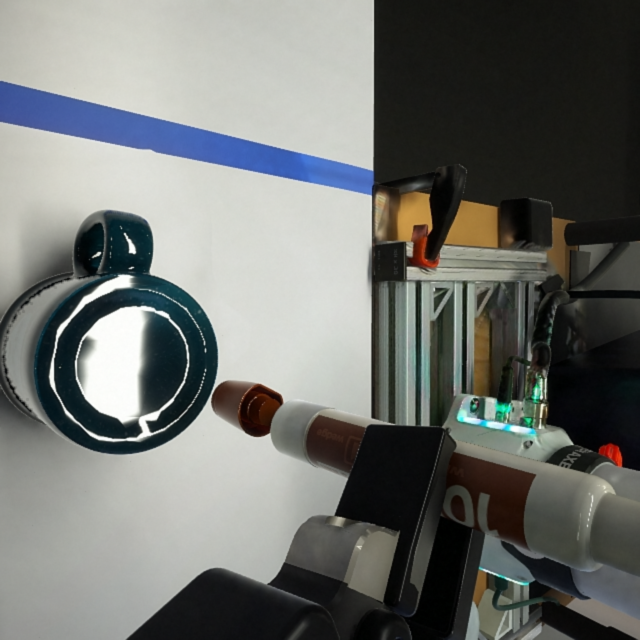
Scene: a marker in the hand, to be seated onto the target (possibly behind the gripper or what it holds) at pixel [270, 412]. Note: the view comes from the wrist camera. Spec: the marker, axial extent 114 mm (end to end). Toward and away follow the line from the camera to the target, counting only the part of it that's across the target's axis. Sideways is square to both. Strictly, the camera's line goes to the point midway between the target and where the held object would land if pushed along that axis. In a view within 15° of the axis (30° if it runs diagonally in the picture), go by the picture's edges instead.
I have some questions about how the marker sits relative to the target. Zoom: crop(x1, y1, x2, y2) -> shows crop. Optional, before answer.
crop(250, 370, 380, 500)
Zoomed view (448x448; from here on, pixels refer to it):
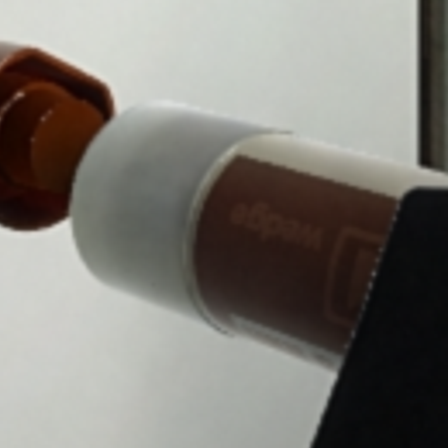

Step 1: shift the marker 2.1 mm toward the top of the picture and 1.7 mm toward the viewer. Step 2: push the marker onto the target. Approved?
Yes. It's already straight, so go ahead.

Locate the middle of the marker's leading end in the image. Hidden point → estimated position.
(147, 196)

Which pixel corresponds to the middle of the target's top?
(70, 147)

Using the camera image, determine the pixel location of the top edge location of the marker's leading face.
(176, 103)

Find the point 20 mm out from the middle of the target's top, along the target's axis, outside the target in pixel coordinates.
(198, 187)

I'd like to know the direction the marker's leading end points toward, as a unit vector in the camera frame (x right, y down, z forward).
[-0.65, -0.04, 0.76]

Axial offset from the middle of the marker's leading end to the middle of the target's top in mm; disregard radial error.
11.5 mm

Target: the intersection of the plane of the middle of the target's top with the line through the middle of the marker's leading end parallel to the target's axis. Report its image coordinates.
(76, 172)
